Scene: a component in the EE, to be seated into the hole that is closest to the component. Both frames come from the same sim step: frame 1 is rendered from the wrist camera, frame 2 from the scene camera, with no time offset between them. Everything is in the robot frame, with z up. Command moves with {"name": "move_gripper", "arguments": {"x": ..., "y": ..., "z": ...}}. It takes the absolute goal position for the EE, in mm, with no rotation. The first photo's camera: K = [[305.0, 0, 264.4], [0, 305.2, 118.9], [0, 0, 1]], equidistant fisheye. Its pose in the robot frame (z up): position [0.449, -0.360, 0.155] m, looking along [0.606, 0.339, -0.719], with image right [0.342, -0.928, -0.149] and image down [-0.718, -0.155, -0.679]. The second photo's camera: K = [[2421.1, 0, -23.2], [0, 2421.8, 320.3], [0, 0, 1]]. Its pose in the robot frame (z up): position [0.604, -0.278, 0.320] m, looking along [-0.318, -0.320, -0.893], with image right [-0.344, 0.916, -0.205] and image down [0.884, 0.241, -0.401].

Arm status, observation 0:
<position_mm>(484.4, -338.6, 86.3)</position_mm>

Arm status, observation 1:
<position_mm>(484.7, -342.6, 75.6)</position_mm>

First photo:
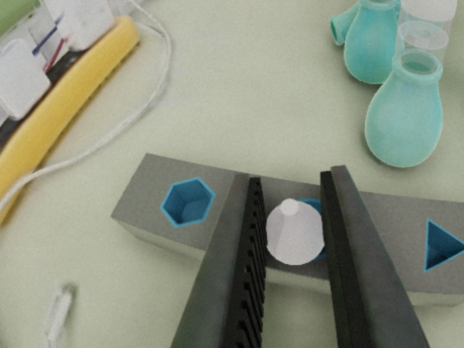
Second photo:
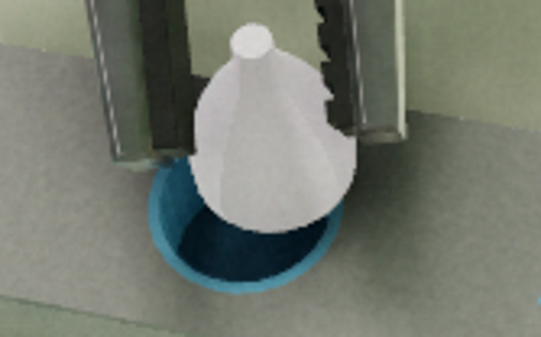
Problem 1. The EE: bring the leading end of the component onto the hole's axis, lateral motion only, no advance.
{"name": "move_gripper", "arguments": {"x": 489.6, "y": -345.1, "z": 75.6}}
